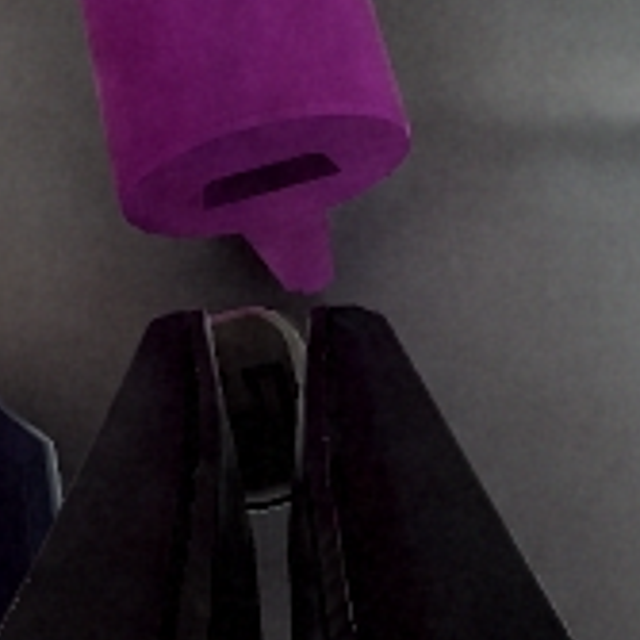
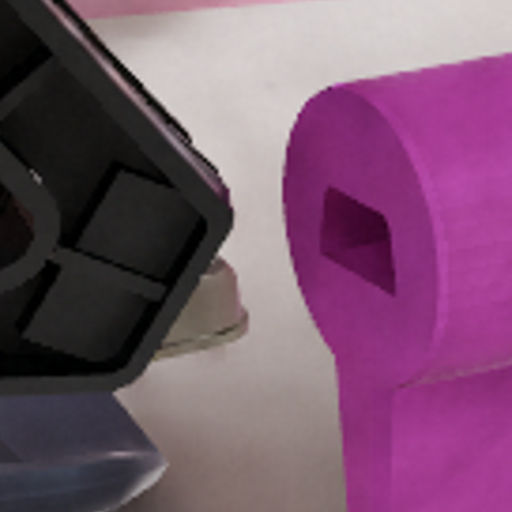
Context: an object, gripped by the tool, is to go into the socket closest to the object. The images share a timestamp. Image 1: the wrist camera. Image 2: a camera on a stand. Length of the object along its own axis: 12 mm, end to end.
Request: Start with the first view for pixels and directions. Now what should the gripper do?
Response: Move the object 4 mm right and 3 mm closer to the camera. Then guide it straight in.

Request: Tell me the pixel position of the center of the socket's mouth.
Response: [267, 179]

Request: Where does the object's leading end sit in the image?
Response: [231, 306]

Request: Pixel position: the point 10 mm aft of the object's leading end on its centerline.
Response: [268, 474]

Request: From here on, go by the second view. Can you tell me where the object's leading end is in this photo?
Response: [235, 281]

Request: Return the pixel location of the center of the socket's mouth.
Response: [356, 237]

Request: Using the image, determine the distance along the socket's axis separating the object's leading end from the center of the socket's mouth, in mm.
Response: 6

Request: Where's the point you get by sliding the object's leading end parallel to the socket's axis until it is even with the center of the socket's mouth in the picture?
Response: [323, 263]

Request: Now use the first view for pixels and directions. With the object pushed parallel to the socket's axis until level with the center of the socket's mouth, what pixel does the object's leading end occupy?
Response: [210, 211]

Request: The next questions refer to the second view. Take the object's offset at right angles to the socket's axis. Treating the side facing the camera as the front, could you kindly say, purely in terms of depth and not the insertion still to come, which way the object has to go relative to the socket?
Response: Toward the front
